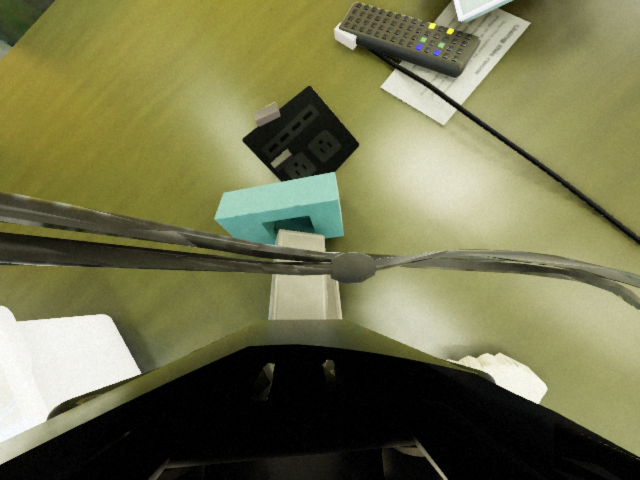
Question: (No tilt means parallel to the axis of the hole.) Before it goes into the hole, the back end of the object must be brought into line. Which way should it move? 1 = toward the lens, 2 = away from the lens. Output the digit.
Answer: 1
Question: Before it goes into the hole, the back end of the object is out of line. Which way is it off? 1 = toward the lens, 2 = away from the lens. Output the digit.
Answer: 2
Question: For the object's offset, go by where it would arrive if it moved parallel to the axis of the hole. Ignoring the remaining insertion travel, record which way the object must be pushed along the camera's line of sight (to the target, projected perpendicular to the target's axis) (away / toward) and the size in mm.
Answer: Toward, 6.4 mm
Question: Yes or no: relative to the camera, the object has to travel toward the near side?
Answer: Yes
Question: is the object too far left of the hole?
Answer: no
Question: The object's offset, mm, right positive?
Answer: 10.2 mm
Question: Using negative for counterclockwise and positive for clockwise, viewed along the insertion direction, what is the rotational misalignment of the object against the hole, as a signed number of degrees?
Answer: +30°
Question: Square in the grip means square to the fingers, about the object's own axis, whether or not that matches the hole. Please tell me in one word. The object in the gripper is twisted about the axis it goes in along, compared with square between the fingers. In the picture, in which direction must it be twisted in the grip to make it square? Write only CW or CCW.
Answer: CCW
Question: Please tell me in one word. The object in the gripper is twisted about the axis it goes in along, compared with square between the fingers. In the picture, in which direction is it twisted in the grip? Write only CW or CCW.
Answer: CW
